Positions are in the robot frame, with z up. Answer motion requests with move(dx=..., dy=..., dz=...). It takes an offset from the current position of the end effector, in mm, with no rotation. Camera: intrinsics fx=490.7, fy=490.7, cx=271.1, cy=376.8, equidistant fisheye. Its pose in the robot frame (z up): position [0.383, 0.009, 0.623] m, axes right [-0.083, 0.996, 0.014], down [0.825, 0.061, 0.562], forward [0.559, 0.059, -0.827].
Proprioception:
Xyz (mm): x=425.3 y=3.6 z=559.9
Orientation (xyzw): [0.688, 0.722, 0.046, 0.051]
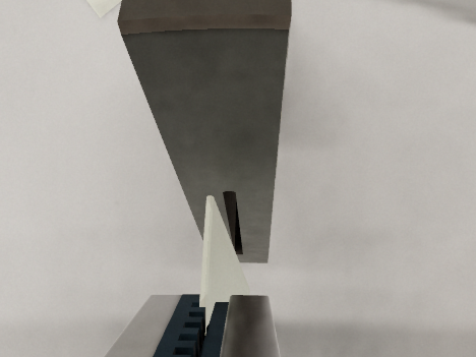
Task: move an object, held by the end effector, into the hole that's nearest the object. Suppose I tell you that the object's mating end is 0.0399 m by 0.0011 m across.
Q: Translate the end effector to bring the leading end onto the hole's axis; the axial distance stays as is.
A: move(dx=2.5, dy=0.3, dz=-3.7)
